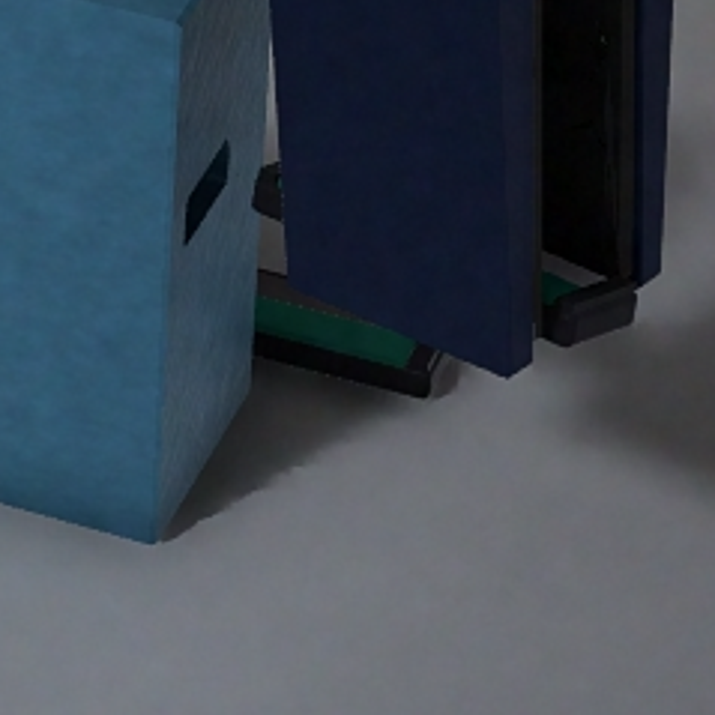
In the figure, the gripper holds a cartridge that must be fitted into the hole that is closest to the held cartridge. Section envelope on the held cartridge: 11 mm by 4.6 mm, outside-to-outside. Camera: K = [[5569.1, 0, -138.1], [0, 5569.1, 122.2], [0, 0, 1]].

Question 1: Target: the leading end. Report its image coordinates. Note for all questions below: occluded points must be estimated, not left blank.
(285, 177)
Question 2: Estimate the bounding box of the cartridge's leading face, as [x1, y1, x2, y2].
[248, 148, 322, 208]
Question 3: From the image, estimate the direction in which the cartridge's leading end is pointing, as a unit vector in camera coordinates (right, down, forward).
[-0.72, -0.33, 0.61]
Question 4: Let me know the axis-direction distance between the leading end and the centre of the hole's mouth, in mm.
6.5 mm
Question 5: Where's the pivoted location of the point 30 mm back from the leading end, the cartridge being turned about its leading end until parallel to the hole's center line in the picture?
(584, 253)
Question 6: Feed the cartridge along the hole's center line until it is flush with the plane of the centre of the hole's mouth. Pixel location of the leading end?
(222, 161)
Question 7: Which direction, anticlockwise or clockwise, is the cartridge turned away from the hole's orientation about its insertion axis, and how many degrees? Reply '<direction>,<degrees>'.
clockwise,15.8
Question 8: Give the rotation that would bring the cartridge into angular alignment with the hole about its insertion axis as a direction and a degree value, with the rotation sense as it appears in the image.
anticlockwise 15.8 deg
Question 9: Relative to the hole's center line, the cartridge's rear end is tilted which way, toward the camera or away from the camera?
Toward
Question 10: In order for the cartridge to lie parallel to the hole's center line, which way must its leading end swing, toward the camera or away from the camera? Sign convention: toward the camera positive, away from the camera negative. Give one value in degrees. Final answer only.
19.2
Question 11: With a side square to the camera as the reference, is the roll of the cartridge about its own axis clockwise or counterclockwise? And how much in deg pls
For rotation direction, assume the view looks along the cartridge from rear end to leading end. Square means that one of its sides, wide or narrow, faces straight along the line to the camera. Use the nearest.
Counterclockwise, 25.2 degrees
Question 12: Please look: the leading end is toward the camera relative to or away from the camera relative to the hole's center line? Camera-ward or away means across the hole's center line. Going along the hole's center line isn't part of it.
Away
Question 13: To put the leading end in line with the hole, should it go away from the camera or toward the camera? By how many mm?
Toward, 2.9 mm
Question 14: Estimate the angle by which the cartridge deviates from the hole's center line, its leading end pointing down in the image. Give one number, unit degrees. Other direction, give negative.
-8.0
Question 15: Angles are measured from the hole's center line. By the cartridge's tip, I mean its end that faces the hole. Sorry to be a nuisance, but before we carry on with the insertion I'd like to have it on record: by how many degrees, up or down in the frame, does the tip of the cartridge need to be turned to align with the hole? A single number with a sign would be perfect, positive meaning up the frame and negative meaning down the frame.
-8.0°
